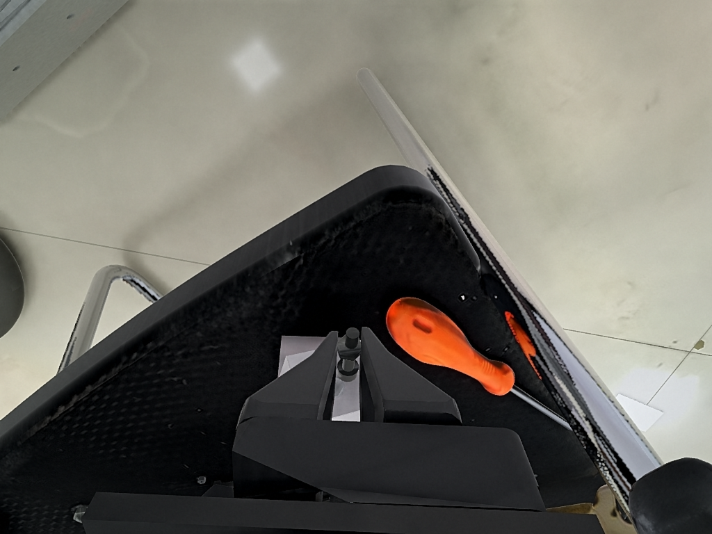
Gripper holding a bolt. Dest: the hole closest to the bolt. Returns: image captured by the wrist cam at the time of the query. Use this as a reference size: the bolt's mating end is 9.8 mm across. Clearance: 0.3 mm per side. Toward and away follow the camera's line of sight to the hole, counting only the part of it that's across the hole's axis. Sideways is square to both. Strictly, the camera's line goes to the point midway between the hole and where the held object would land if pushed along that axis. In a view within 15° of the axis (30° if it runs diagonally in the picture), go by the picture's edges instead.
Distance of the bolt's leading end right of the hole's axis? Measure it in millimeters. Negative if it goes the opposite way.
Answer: 2.6
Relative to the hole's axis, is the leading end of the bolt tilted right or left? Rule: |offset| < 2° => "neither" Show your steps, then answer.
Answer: Leading end at x=347, y=372
30 mm back along its center line: x=352, y=336
If it were straight, that would be at x=365, y=341
The difference has a component of 13.9 px left
At about 2.49 px/mm, that's 13.9 / 2.49 = 5.6 mm
Its back end leans asin(5.6 / 30) = 11° that way, so its leading end points right
Answer: right
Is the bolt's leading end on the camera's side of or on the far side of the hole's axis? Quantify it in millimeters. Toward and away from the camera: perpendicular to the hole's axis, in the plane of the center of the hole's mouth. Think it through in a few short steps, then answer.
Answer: Leading end at x=347, y=372, hole at x=333, y=386
Gap along the axis ≈ 21.1 mm
Pushed straight in, it lands at x=336, y=391
Its miss has a component of 2.6 px towards the camera
Scale that way ≈ 1.89 px/mm
Offset = 2.6 / 1.89 = 1.4 mm
Answer: 1.4 mm to the camera's side
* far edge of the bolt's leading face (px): x=351, y=364
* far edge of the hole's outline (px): x=337, y=378
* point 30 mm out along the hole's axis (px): x=348, y=358
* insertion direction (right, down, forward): [-0.26, 0.60, 0.75]
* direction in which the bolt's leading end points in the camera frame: [-0.08, 0.66, 0.75]
